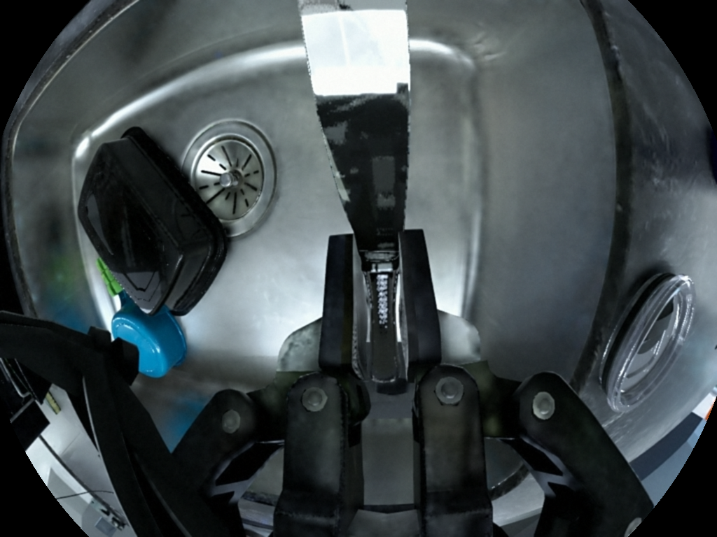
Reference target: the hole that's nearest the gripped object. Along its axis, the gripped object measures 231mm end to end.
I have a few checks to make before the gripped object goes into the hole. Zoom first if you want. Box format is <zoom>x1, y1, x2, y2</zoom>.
<zoom>350, 320, 450, 420</zoom>
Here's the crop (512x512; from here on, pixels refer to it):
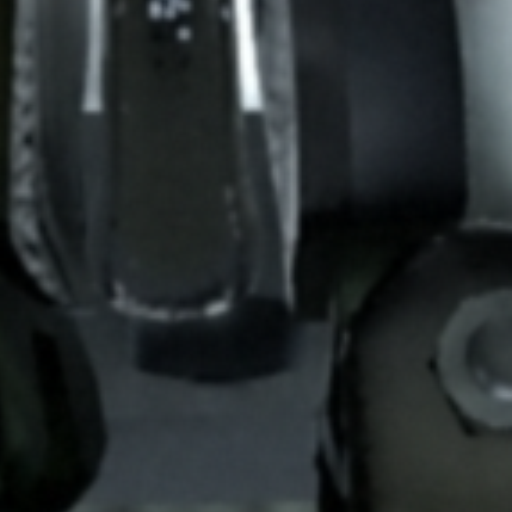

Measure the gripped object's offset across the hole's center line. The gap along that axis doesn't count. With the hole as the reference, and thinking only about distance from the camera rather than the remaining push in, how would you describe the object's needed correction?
Closer to the camera

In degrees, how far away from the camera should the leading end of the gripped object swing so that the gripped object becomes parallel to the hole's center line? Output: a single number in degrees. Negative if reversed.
-2

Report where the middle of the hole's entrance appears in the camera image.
(219, 337)

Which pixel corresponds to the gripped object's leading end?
(175, 293)

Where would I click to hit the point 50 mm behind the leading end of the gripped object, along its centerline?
(173, 132)

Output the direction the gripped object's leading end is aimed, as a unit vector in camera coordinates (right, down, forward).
[0.09, 0.67, 0.74]

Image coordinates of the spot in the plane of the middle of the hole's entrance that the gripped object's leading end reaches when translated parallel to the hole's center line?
(174, 311)
